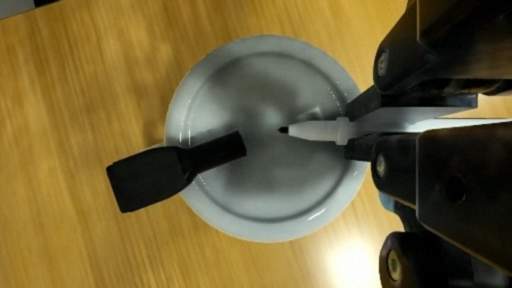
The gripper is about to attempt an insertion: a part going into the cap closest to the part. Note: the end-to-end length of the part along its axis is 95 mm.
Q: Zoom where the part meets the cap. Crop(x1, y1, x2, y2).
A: crop(200, 40, 370, 210)
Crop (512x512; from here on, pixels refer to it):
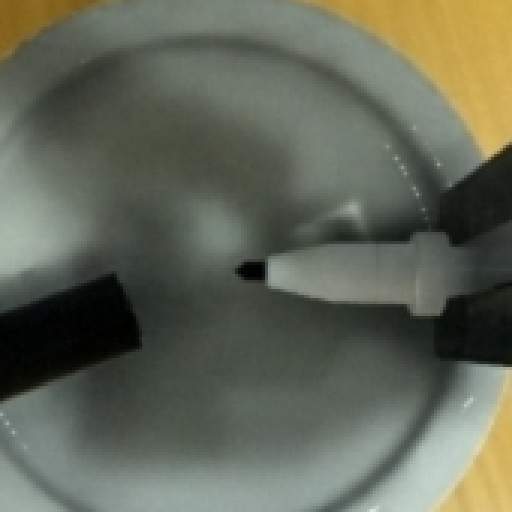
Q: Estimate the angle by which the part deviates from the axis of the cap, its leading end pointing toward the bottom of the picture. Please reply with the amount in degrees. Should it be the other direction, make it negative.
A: -22
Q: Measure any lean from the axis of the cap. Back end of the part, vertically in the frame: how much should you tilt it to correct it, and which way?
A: 22°, up
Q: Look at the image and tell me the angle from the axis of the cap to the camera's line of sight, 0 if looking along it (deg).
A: 88°
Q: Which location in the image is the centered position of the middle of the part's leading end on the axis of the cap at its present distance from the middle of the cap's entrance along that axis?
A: (235, 269)
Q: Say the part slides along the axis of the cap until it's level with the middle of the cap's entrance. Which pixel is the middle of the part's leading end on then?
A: (131, 308)
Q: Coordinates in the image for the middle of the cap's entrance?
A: (130, 309)
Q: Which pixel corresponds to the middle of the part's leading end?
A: (233, 270)
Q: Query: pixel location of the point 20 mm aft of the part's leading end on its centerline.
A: (402, 273)
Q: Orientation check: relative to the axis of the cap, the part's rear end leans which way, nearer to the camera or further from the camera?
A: nearer
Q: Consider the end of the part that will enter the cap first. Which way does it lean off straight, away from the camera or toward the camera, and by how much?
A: Away from the camera, 8°
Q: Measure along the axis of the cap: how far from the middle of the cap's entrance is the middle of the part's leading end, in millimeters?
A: 13.1 mm
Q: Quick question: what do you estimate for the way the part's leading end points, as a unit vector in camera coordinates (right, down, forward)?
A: [-0.99, -0.02, 0.11]
